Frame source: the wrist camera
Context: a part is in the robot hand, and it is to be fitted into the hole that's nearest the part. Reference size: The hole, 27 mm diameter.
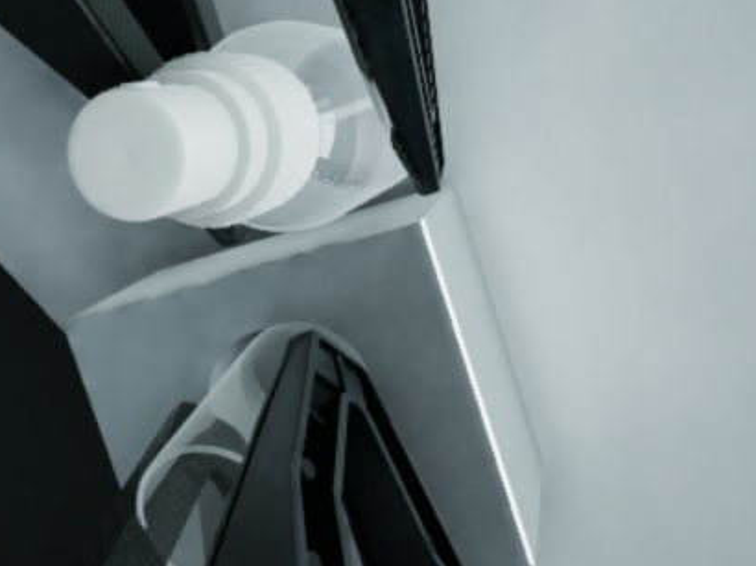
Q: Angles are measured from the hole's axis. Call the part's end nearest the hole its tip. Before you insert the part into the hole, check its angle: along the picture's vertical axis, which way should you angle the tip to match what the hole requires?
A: Down

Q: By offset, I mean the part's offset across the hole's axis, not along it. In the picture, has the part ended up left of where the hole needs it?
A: No

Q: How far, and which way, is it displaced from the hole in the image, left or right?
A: 5.9 mm right
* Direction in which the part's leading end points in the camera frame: [0.30, -0.29, 0.91]
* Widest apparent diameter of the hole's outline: 152 px
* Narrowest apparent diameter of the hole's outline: 136 px
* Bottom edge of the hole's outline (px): [280, 473]
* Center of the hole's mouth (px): [279, 402]

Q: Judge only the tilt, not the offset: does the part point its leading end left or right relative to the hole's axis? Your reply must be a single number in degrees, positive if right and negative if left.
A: 2.2
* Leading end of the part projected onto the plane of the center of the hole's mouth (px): [311, 377]

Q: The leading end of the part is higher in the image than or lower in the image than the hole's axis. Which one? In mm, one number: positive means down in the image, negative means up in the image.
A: -5.2

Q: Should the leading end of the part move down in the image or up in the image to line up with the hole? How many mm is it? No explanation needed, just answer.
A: Down, 5.2 mm
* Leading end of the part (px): [305, 385]
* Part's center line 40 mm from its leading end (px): [214, 522]
